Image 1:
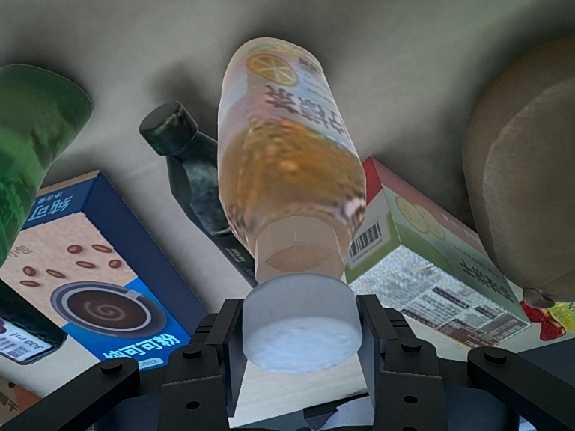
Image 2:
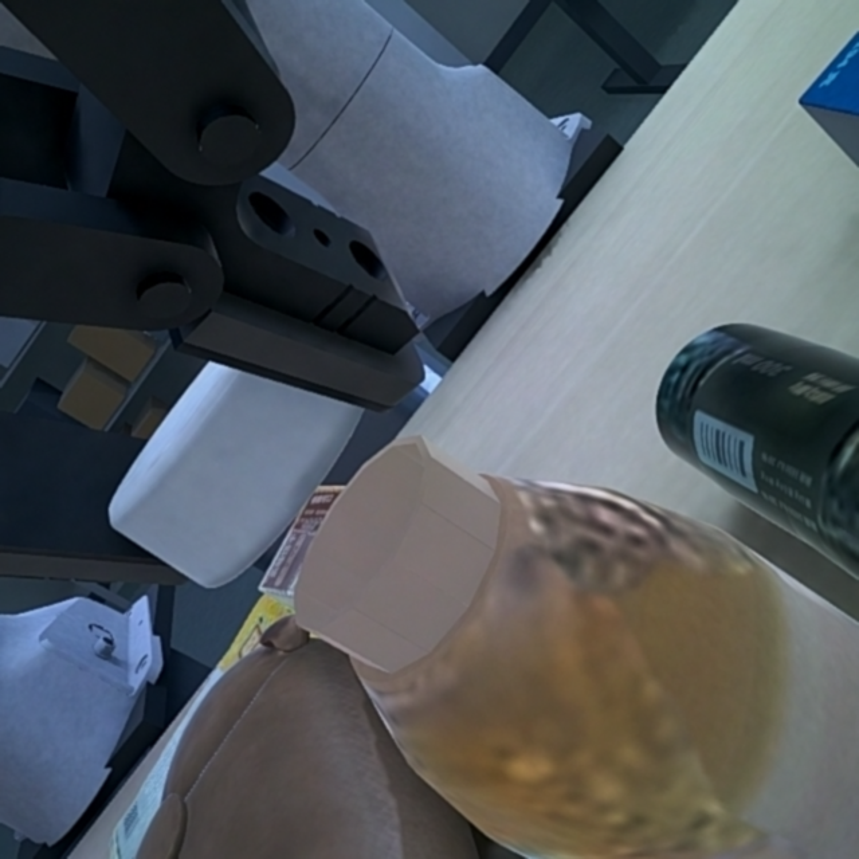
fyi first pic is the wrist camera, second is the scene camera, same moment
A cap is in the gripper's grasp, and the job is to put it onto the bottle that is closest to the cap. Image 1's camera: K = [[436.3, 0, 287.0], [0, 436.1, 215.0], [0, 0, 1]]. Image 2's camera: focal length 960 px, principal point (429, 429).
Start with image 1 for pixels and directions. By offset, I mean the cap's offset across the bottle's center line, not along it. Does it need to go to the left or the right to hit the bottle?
right
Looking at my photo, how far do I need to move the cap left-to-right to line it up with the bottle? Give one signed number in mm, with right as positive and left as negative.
+1.8 mm
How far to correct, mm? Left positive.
-1.8 mm
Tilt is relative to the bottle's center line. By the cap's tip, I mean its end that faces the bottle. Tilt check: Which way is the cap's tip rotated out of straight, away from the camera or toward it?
The tip is rotated 5.7° toward the camera.
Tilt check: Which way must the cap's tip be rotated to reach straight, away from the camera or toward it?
The tip must be rotated 5.7° away from the camera.
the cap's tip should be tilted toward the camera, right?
no
